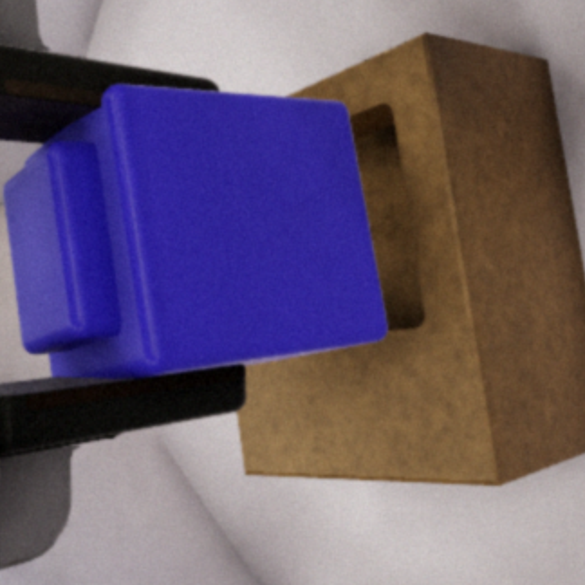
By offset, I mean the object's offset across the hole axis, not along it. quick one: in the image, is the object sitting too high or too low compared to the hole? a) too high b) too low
b
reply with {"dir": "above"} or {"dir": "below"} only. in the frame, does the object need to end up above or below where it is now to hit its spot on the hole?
{"dir": "above"}
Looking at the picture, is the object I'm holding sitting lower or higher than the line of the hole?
lower
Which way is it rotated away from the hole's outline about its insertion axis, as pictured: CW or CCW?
CCW
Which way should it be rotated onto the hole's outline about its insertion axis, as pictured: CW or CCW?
CW
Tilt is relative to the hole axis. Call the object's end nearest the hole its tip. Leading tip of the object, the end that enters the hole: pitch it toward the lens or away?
Away
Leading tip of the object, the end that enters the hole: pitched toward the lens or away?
Toward the lens
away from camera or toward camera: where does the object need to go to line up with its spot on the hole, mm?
away from camera, 4.7 mm
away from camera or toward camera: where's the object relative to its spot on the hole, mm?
toward camera, 4.7 mm
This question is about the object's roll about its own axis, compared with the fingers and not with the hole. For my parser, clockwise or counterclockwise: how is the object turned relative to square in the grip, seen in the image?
counterclockwise
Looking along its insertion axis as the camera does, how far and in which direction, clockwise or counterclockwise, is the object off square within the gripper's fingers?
It's 7° counterclockwise off square in the fingers.
